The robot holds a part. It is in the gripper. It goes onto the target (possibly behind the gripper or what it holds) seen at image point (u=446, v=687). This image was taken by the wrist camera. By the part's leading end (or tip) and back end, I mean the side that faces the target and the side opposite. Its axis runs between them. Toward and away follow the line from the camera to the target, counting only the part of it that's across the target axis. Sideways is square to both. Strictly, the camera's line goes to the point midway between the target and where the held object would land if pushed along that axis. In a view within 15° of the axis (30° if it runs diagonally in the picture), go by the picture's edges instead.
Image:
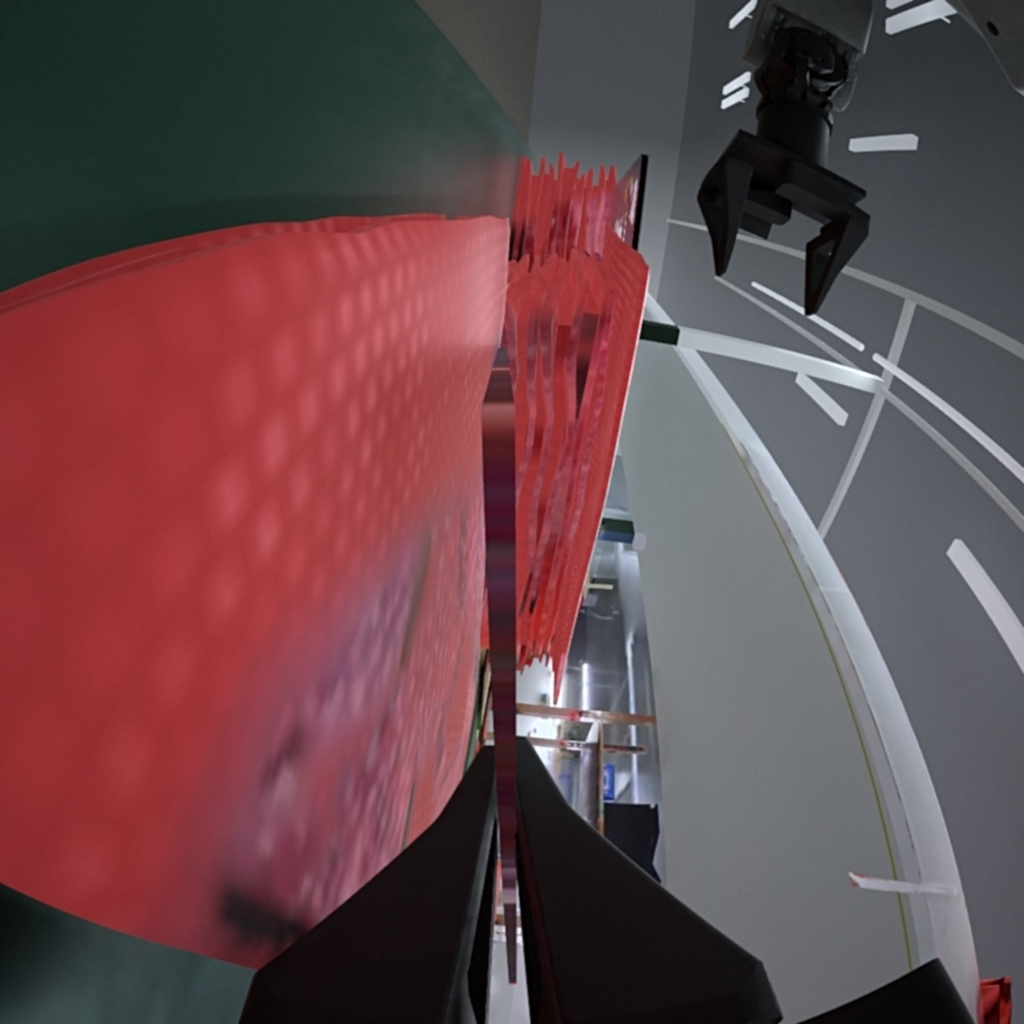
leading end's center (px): (502, 703)
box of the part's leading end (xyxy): [481, 328, 509, 987]
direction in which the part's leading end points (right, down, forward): [-1.00, 0.01, -0.01]
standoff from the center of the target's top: 20 mm
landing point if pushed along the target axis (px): (448, 695)

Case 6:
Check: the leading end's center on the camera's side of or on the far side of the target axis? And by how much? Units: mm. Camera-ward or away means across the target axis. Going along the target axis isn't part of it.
Can't tell exactly from this view: probably between 7 mm to the far side and 20 mm to the far side. I'd look again from closer, or from another side.

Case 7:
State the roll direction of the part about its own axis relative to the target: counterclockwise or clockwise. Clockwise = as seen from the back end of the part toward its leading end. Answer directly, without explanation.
clockwise

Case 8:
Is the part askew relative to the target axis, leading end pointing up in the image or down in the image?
down
